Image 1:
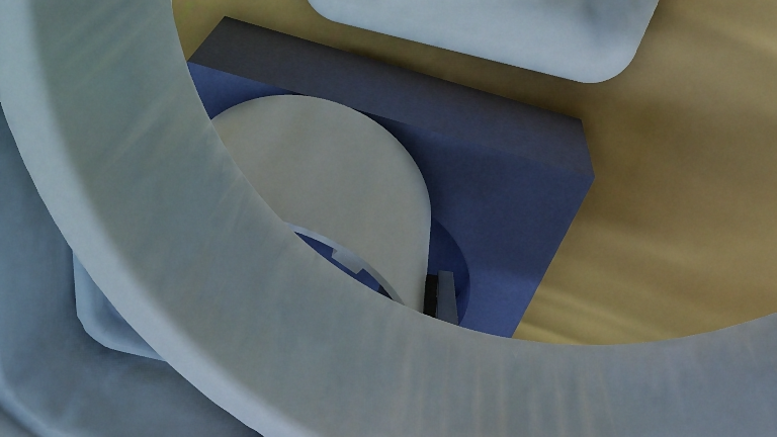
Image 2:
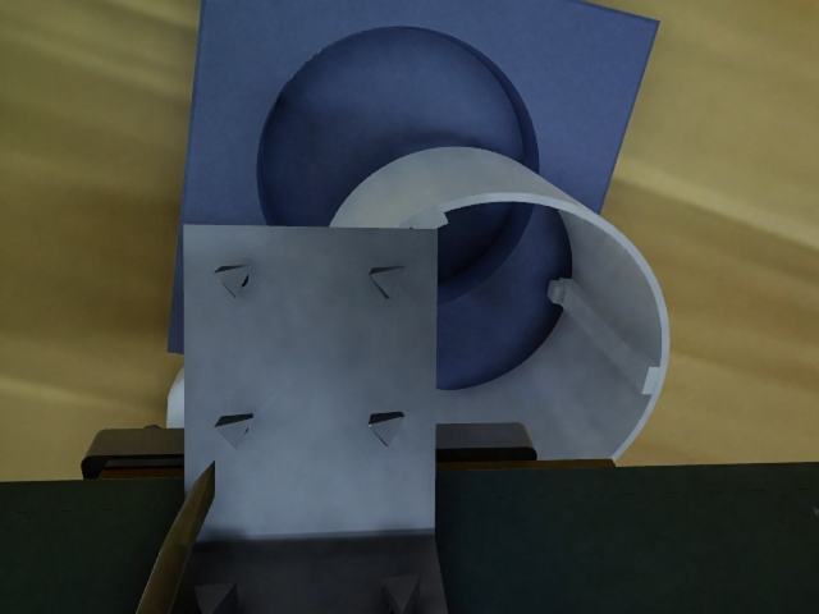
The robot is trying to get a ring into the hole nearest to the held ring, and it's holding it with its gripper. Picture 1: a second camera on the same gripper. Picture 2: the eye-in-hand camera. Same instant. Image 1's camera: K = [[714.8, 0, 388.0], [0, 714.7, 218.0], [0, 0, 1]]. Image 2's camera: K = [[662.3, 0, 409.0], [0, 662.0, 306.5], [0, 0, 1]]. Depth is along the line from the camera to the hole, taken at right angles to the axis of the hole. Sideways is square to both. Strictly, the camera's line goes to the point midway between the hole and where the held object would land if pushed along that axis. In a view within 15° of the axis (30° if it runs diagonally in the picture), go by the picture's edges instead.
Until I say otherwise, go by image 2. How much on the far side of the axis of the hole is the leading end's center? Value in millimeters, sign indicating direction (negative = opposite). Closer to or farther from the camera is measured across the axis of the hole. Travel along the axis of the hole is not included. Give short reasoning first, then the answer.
Image 2: leading end at [450, 280], hole at [401, 179]
Image 1: leading end at [303, 212], hole at [349, 284]
Let g be the gap along the axis, d the offset away from image 2's camera, and s the offset to the right in image 2
s ≈ -2.2 mm
In image 2 it looks 34.4 mm out along the axis: 0.2 g + 0.98 d + 0.03 s = 34.4
In image 1 it looks -19.5 mm out along the axis: 0.67 g - 0.58 d + 0.46 s = -19.5
Solving: g = 2.4 mm, d = 34.7 mm
Final answer: 34.7
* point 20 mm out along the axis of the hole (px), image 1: [340, 324]
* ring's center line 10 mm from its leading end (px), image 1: [297, 230]
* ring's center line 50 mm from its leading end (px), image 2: [483, 349]
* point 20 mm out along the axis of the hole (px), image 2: [409, 192]
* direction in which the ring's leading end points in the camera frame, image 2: [-0.10, -0.37, 0.92]
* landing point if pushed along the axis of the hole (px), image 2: [448, 277]
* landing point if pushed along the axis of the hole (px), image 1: [305, 207]

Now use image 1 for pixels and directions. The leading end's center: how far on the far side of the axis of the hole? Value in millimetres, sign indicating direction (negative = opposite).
-27.3
